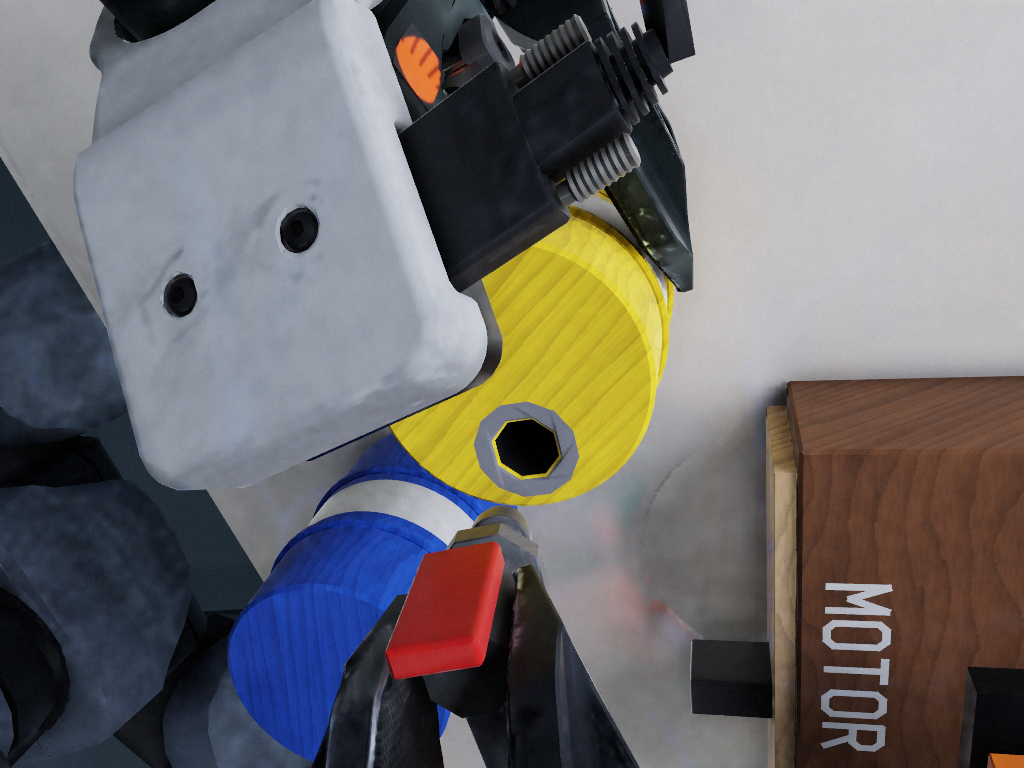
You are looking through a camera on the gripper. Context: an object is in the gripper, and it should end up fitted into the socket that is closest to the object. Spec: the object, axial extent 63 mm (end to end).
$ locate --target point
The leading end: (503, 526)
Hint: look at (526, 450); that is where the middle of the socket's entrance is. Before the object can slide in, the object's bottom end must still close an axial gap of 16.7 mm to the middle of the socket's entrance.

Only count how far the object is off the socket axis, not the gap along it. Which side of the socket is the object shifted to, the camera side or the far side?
The far side, 9 mm.
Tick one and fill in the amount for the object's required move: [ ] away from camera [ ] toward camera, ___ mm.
Toward camera, 9 mm
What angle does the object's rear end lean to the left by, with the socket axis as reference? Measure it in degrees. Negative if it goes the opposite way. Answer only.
-4
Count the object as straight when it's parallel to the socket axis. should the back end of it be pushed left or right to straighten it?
left
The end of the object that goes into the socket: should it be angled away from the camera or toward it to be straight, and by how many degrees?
Toward the camera, 8°
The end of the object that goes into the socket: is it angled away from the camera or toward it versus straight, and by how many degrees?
Away from the camera, 8°
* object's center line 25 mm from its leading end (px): (488, 590)
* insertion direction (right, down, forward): [0.20, -0.39, 0.90]
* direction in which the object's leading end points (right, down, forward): [0.09, -0.29, 0.95]
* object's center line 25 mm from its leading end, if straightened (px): (472, 602)
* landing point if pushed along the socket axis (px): (519, 485)
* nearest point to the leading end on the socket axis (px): (510, 489)
